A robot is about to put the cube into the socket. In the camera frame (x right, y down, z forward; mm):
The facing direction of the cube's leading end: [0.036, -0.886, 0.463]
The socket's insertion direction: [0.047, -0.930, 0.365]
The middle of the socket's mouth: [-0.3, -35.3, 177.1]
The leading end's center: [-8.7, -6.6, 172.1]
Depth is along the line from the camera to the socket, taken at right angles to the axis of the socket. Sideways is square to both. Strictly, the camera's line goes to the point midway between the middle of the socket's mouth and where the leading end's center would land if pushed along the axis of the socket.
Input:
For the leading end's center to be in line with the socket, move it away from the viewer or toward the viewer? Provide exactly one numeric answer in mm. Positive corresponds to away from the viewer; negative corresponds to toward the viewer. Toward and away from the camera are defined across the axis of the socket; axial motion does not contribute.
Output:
-6.2
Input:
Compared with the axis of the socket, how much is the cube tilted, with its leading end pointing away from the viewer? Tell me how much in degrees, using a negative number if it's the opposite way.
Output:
6
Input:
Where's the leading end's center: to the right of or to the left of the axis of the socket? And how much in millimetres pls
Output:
left, 6.7 mm
